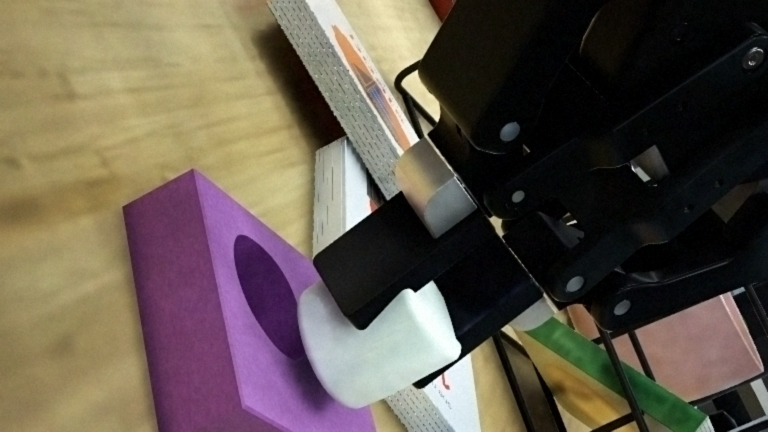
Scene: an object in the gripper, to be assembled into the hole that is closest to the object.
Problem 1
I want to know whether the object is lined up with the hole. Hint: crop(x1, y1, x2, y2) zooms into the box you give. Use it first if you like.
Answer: crop(230, 142, 520, 432)
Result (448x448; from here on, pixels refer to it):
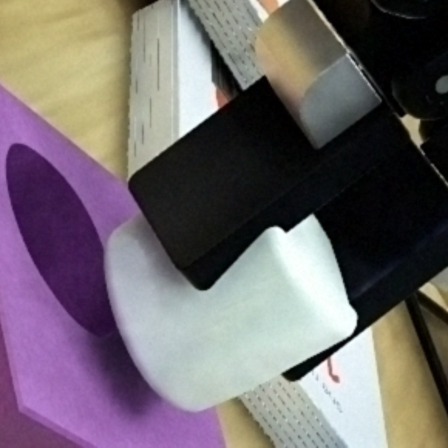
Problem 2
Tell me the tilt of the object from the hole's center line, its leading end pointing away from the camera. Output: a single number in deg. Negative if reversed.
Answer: -0.6
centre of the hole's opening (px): [62, 239]
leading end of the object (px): [143, 327]
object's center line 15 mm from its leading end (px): [230, 285]
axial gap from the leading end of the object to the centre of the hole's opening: 6.1 mm
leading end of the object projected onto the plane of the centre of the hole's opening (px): [108, 343]
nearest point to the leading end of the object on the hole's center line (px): [96, 221]
